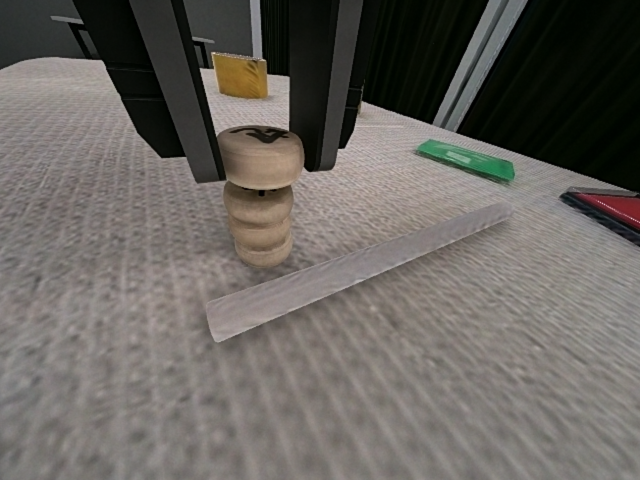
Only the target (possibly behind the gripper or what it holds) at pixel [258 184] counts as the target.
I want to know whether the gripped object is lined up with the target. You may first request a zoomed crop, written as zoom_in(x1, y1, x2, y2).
zoom_in(180, 110, 330, 260)
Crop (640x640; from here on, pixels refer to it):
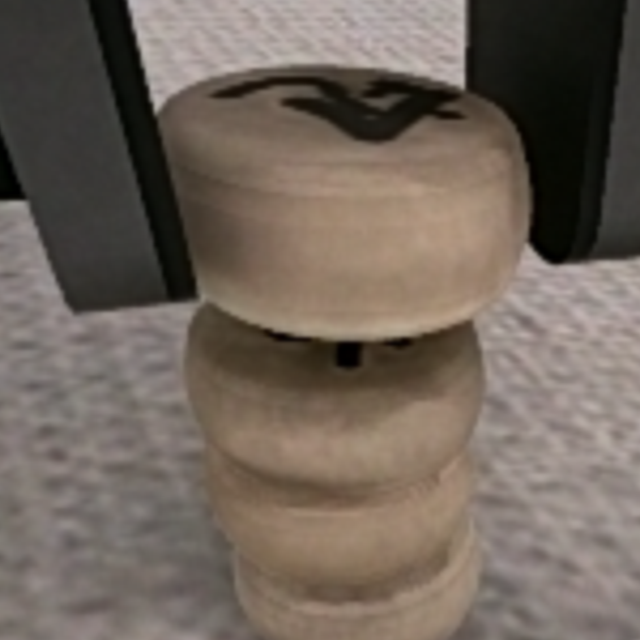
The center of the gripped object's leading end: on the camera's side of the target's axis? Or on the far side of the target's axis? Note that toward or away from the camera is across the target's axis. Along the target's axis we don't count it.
camera's side
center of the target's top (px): (335, 316)
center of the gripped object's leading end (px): (359, 270)
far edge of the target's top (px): (330, 254)
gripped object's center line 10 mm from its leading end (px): (345, 128)
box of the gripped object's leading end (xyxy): [189, 208, 515, 351]
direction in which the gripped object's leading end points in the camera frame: [-0.10, 0.72, 0.68]
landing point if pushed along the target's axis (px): (365, 347)
